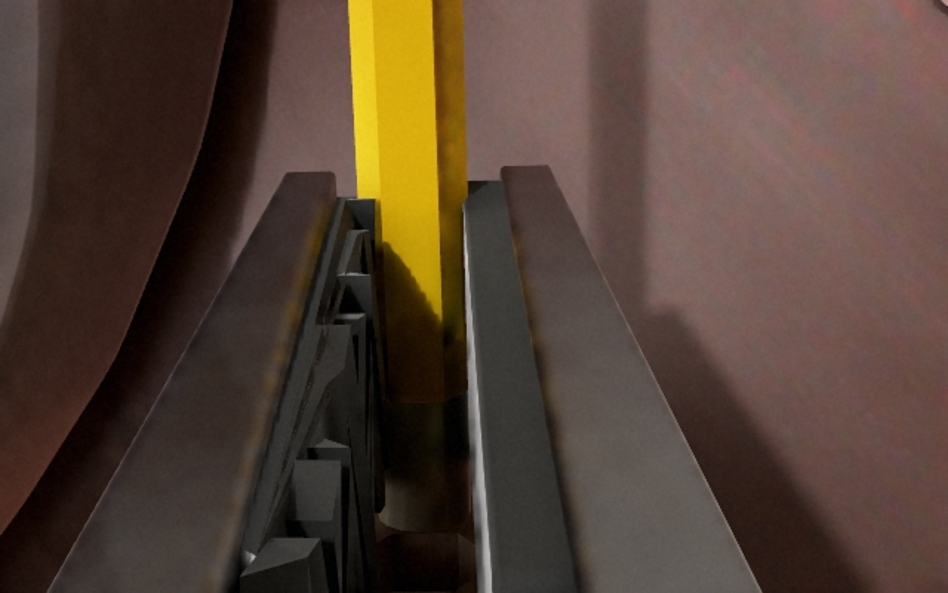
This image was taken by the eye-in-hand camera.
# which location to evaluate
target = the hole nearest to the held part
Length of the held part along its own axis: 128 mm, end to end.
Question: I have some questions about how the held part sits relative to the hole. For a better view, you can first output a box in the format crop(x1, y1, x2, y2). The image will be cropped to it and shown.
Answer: crop(190, 123, 660, 593)
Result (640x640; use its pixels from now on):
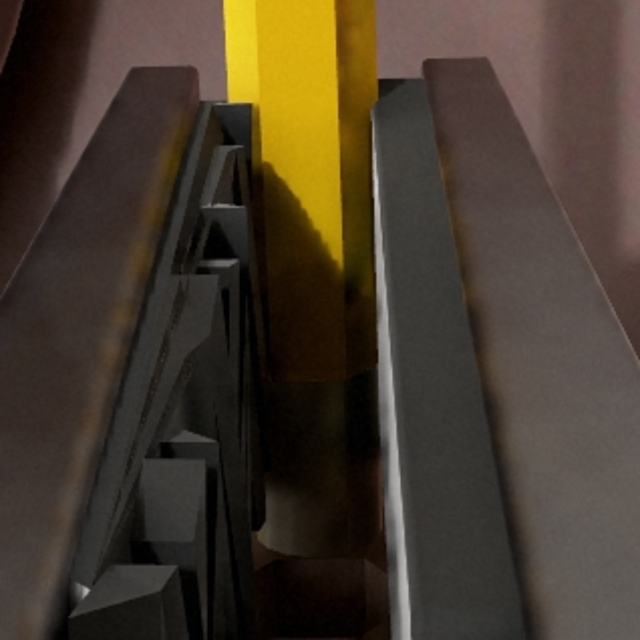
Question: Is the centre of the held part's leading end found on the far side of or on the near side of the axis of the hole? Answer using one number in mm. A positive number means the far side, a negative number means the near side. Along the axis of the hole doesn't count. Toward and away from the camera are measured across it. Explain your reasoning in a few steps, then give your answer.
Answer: Leading end at (319, 529), hole at (314, 596)
Gap along the axis ≈ 2.0 mm
Pushed straight in, it lands at (320, 562)
Its miss has a component of 33.7 px to the far side
Scale that way ≈ 8.04 px/mm
Offset = 33.7 / 8.04 = 4.2 mm
=> 4.2
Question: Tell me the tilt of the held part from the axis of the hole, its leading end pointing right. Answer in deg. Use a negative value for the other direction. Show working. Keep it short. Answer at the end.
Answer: Leading end at (319, 529)
20 mm back along its center line: (306, 183)
If it were straight, that would be at (308, 184)
The difference has a component of 2.5 px left
At about 18.51 px/mm, that's 2.5 / 18.51 = 0.1 mm
Its back end leans asin(0.1 / 20) = 0° that way
=> 0
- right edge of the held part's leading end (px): (382, 526)
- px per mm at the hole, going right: 18.4
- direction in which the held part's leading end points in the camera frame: [0.03, 0.98, 0.21]
